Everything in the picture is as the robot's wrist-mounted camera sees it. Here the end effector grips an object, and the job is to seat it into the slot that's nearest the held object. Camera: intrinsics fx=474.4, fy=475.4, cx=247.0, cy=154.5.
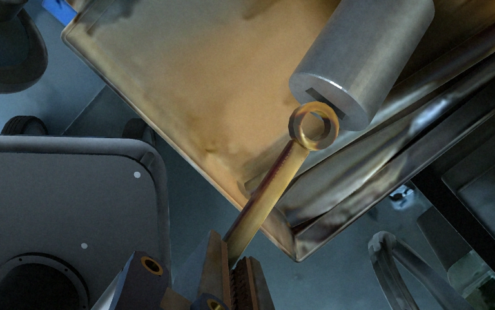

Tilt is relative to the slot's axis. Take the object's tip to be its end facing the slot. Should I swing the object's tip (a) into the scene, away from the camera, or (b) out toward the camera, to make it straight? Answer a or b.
a

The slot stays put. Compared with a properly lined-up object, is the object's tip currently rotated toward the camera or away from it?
The tip is rotated 5° toward the camera.
